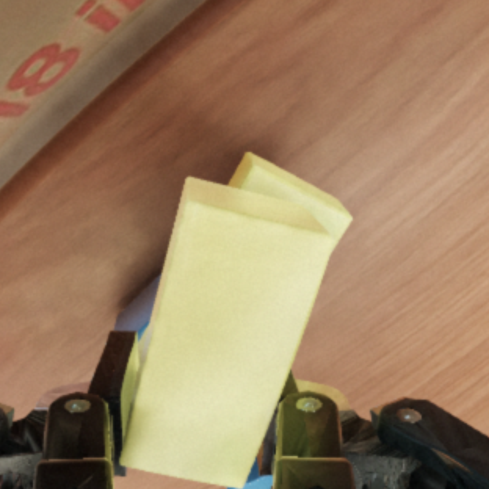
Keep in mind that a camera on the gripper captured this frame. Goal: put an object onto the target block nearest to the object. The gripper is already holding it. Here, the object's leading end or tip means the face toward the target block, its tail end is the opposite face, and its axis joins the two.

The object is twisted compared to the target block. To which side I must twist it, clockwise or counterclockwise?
Clockwise
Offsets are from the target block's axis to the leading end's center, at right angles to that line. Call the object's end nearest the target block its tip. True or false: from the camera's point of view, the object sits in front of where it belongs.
True
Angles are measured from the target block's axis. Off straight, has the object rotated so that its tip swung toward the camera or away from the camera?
Away from the camera
